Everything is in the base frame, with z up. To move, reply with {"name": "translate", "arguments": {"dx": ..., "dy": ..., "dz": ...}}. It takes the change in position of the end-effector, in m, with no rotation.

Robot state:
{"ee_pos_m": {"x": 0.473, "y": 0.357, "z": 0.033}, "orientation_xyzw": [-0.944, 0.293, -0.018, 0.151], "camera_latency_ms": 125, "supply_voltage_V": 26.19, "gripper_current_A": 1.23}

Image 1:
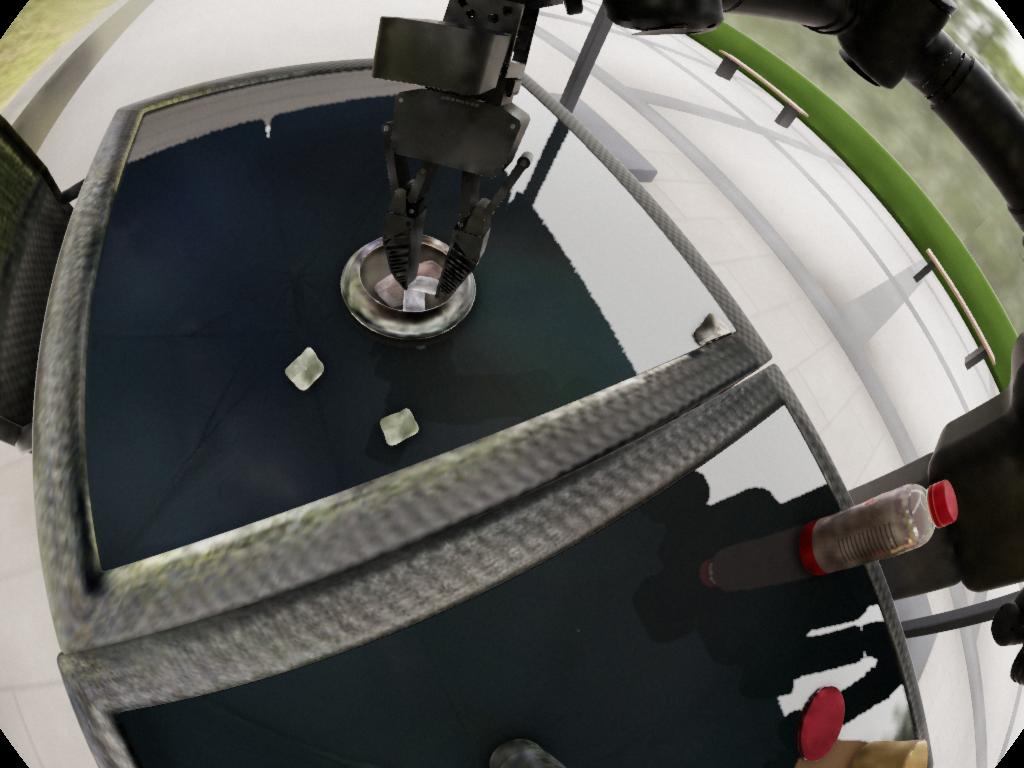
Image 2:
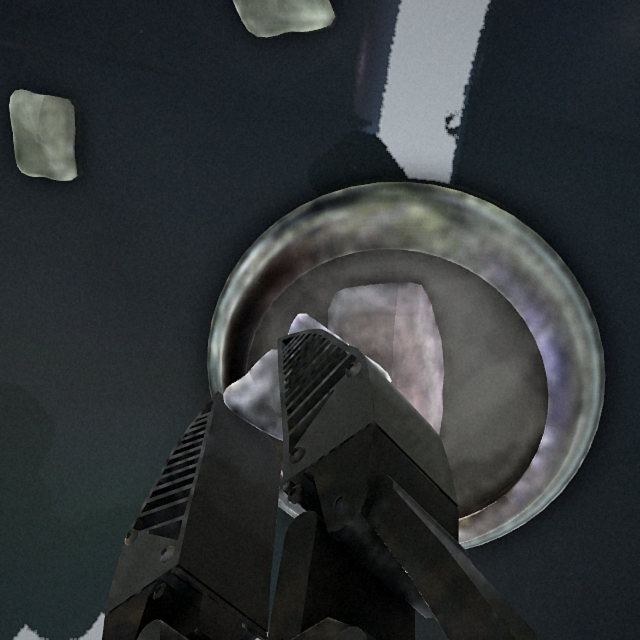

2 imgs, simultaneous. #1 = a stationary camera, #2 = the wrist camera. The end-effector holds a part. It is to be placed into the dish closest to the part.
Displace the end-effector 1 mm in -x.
{"name": "translate", "arguments": {"dx": -0.001, "dy": 0.000, "dz": 0.000}}
